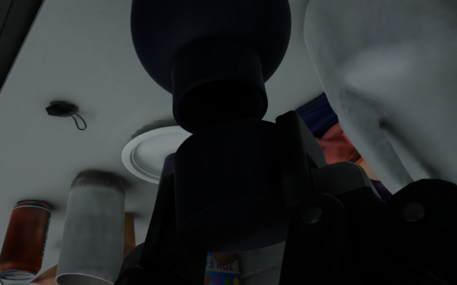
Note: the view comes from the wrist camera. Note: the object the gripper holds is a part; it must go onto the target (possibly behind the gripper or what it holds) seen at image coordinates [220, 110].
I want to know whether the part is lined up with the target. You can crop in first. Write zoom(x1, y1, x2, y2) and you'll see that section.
zoom(110, 25, 370, 285)
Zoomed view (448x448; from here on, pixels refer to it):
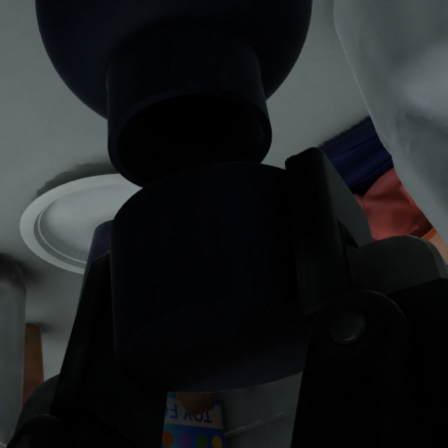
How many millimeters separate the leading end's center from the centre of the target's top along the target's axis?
21.9 mm
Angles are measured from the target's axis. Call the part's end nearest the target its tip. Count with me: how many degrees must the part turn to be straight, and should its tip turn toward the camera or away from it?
2 degrees, toward the camera.
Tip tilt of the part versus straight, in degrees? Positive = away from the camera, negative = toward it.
+2°
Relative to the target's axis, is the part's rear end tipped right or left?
Right
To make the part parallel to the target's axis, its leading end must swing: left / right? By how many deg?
Right, 2°
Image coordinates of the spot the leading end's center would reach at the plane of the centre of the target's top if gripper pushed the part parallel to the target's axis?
(204, 143)
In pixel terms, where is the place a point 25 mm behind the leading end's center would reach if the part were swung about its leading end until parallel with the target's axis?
(231, 347)
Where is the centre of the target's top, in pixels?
(190, 147)
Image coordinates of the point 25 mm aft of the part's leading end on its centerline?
(236, 345)
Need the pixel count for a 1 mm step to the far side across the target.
2.9
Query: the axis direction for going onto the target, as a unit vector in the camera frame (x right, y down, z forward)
[-0.10, -0.83, 0.56]
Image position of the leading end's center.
(215, 228)
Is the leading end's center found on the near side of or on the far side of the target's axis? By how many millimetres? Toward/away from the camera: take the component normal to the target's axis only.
Near side, 0.6 mm
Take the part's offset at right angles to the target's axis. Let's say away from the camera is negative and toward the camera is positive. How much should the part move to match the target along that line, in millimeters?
-0.6 mm
